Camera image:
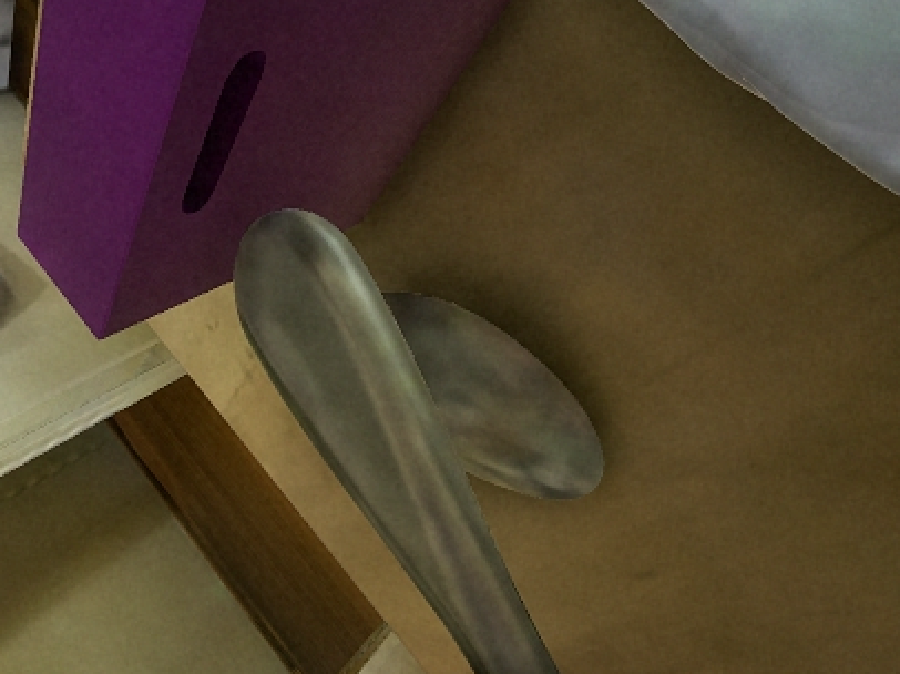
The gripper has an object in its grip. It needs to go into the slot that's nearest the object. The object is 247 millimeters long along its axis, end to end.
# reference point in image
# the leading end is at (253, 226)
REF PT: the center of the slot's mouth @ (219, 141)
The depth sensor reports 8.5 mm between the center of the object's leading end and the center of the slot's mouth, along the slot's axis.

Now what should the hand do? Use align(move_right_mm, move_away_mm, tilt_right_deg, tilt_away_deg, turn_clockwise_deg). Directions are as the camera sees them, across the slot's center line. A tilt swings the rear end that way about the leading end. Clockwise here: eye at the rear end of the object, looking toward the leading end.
align(4.7, -8.6, 12, 0, 0)
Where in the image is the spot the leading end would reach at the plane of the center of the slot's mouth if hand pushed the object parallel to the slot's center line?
(216, 187)
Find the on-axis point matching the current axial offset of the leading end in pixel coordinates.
(260, 183)
